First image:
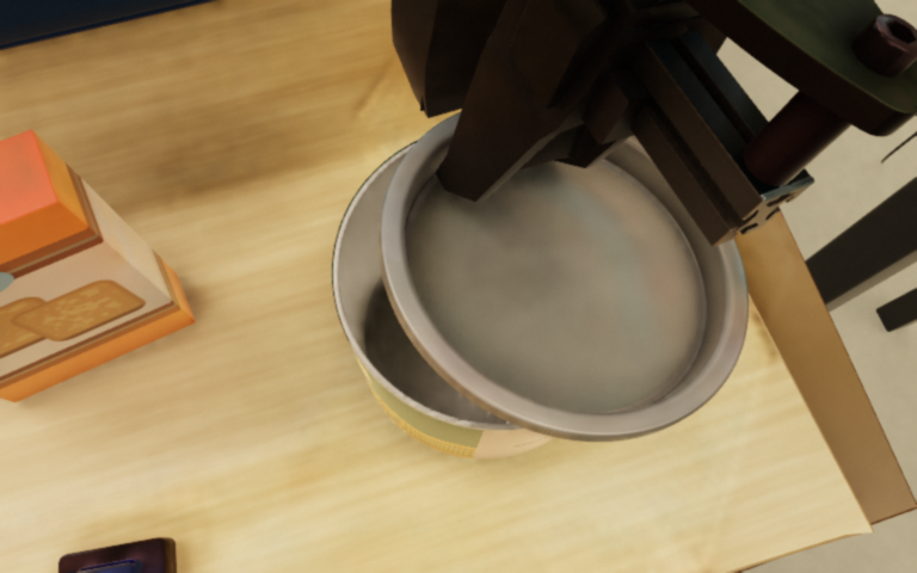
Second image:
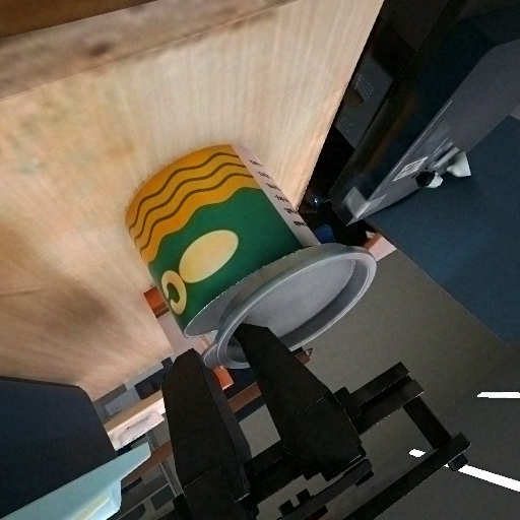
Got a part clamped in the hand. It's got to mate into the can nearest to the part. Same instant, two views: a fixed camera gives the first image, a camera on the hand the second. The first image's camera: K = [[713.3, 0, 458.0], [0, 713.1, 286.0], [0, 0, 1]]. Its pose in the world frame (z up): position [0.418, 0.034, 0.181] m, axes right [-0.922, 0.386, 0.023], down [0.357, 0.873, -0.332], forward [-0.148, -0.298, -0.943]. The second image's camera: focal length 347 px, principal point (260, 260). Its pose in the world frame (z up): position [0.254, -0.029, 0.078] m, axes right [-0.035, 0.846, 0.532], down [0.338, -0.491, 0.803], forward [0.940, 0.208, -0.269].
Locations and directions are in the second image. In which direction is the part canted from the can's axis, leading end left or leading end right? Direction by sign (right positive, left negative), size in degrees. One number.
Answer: +1

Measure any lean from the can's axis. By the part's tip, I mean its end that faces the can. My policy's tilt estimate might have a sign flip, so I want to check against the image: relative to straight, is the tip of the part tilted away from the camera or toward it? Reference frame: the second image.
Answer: The tip is tilted away from the camera.

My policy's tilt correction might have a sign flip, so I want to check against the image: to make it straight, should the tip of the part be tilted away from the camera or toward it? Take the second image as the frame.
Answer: The tip should be tilted toward the camera.

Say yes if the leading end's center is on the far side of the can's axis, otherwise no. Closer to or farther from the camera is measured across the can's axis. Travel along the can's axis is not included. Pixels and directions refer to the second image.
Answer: No

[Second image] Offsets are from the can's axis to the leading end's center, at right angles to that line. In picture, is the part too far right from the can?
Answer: Yes

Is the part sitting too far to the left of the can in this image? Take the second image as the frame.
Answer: No
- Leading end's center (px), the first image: (555, 272)
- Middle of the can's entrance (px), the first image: (496, 265)
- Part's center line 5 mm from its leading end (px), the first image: (565, 258)
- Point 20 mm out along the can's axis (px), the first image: (504, 223)
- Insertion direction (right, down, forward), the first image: [-0.02, 0.33, 0.94]
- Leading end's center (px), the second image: (288, 298)
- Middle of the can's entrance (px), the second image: (256, 294)
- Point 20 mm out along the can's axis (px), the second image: (283, 337)
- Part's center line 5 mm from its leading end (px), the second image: (295, 308)
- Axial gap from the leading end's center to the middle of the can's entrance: 9.3 mm
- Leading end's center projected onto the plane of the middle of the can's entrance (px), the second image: (275, 278)
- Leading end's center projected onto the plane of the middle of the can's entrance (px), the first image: (548, 288)

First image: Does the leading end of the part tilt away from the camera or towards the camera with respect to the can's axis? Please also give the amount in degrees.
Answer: Towards, 12°
